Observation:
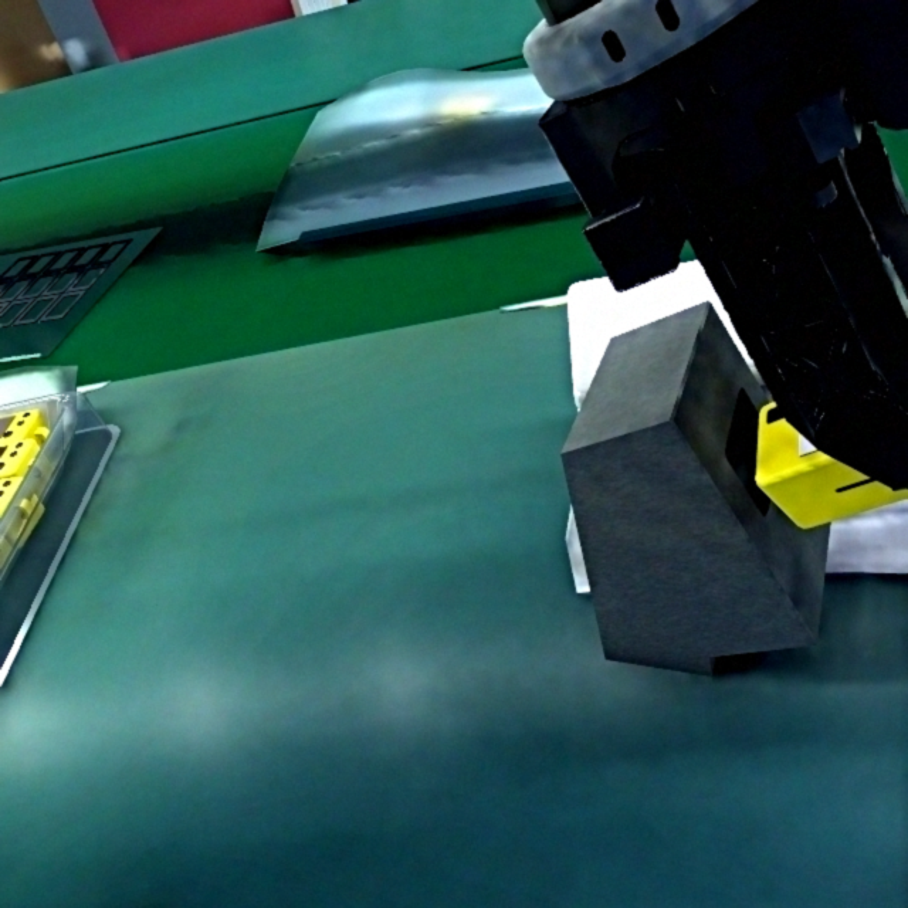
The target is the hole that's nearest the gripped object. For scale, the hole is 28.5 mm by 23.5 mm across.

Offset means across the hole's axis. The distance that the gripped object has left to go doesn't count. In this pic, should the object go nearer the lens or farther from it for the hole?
Farther

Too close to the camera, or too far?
Too close.

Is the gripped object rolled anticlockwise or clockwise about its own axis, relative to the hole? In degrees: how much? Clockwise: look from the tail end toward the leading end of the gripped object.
8.9° anticlockwise

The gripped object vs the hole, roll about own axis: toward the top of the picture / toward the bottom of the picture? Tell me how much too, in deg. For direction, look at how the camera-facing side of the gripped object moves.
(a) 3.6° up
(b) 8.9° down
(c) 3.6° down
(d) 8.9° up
b

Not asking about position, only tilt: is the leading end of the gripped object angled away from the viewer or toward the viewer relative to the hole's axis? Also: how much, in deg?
3.6° away

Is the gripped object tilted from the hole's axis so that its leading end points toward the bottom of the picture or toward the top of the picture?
Down

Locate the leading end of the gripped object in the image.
[777, 468]

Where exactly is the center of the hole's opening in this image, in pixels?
[753, 451]

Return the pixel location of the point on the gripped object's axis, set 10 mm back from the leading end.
[816, 455]

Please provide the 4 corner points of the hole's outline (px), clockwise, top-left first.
[740, 383], [779, 448], [766, 521], [723, 454]

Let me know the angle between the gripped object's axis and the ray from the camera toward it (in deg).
65.9

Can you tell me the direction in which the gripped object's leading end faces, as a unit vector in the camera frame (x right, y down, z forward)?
[-0.67, 0.33, 0.67]

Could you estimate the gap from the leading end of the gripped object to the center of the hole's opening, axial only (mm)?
8.4

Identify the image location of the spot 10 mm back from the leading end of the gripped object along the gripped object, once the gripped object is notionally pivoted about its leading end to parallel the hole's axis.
[818, 458]

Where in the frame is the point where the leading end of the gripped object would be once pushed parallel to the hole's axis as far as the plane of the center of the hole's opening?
[745, 476]

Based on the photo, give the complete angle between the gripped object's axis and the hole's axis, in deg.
6.6
